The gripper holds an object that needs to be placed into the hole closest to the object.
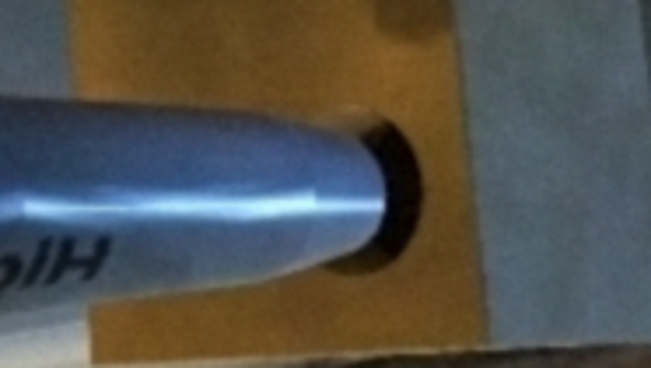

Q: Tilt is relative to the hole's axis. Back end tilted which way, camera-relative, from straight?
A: Toward the camera.
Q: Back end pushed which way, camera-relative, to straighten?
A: Away from the camera.
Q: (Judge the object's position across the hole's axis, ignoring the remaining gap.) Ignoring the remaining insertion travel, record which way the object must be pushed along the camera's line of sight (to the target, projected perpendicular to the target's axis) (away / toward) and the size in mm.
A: Away, 7.2 mm
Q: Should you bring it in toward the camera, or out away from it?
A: Out away from it
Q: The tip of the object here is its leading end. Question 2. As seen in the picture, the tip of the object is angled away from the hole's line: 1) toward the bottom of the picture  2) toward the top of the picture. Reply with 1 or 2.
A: 2
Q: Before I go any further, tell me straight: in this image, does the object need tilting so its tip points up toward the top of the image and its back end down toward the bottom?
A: No
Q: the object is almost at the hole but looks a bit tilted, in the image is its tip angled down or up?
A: its tip is angled up.
